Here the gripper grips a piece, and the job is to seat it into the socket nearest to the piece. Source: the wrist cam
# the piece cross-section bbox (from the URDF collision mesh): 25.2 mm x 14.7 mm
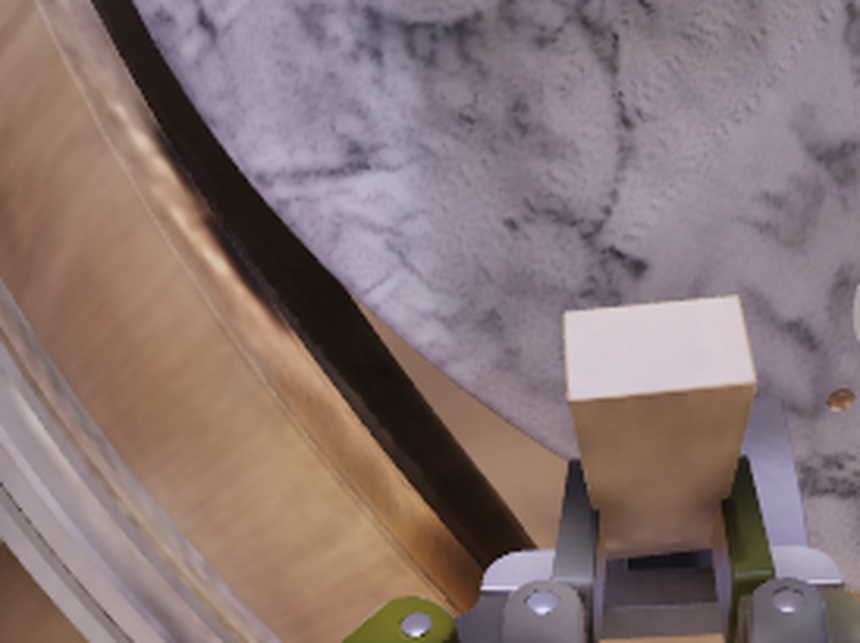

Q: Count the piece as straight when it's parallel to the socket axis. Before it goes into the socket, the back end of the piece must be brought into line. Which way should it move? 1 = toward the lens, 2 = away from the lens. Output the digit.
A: 2
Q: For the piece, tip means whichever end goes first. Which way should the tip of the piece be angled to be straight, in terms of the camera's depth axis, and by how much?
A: Toward the camera, 12°
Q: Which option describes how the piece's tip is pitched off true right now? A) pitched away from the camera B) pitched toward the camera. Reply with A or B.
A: A
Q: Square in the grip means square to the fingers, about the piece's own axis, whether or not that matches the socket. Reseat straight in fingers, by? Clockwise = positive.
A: +5°
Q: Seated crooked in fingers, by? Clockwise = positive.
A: -5°
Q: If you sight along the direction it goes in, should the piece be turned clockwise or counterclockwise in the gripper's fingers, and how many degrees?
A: Clockwise, 5 degrees
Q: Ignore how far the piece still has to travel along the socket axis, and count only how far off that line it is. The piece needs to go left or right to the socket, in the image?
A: Right
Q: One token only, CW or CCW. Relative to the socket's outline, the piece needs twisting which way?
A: CW
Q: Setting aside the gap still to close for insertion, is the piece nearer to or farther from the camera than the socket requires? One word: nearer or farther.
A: farther
